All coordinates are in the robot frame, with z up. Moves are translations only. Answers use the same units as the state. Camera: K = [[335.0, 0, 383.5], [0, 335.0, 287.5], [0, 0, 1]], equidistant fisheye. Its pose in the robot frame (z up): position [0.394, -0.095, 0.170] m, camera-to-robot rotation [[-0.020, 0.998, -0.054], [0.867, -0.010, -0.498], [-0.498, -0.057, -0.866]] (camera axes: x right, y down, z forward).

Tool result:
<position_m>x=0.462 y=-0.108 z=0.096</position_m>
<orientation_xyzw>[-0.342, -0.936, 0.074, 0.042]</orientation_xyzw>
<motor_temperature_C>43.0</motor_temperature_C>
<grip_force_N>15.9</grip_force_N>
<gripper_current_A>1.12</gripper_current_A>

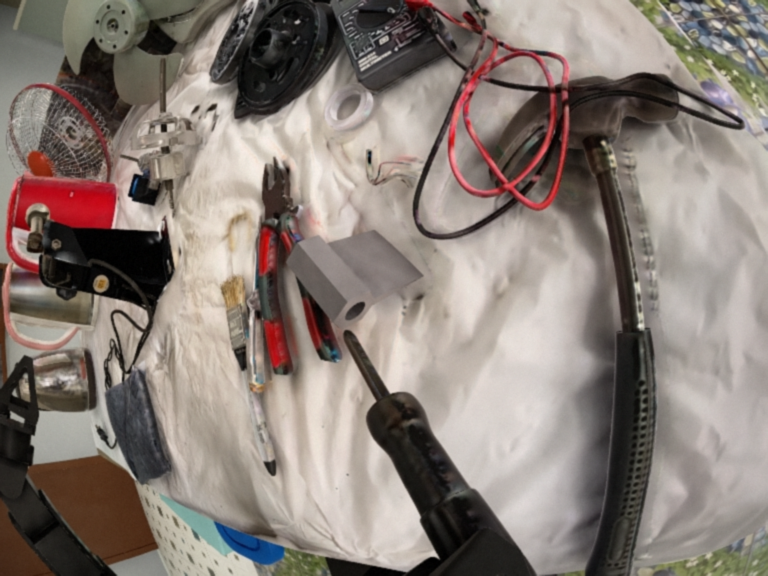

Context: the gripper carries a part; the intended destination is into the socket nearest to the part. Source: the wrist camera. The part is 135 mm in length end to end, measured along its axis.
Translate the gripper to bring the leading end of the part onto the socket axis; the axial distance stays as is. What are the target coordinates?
x=0.456 y=-0.103 z=0.091
